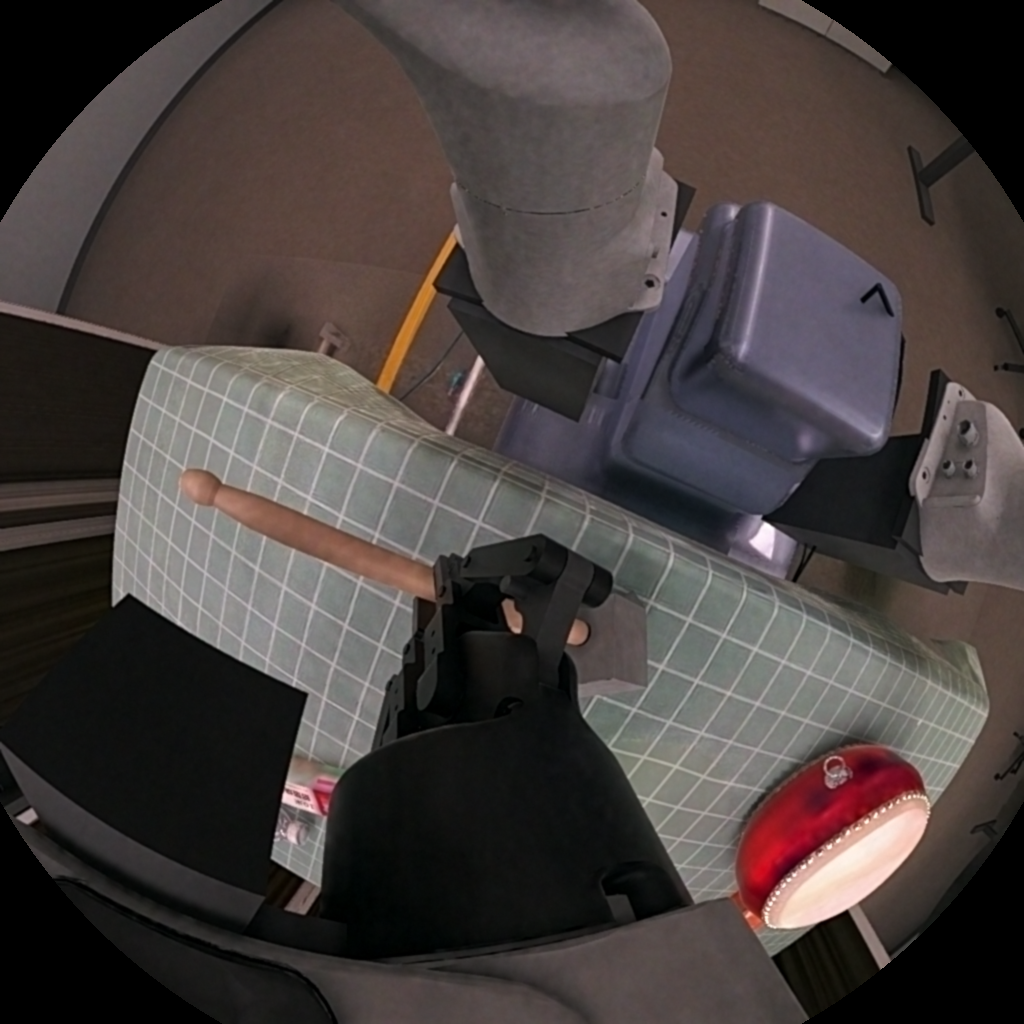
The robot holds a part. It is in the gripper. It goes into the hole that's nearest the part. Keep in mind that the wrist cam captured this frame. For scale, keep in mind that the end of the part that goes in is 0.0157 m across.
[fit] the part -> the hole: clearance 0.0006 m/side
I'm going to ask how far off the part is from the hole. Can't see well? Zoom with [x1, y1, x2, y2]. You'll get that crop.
[530, 570, 630, 670]
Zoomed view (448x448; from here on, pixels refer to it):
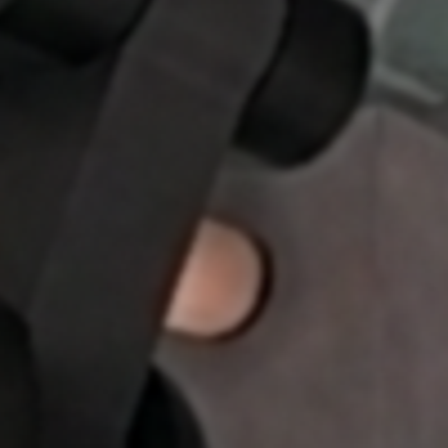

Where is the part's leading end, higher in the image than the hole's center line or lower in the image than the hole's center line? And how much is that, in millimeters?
0.0 mm

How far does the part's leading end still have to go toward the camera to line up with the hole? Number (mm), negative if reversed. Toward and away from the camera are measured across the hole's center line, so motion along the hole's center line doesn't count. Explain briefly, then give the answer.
Leading end at (228, 285), hole at (229, 285)
Gap along the axis ≈ 2.1 mm
Pushed straight in, it lands at (237, 288)
Its miss has a component of 8.8 px toward the camera
Scale that way ≈ 4.88 px/mm
Offset = 8.8 / 4.88 = 1.8 mm
=> -1.8
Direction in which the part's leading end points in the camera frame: [0.76, 0.39, 0.52]
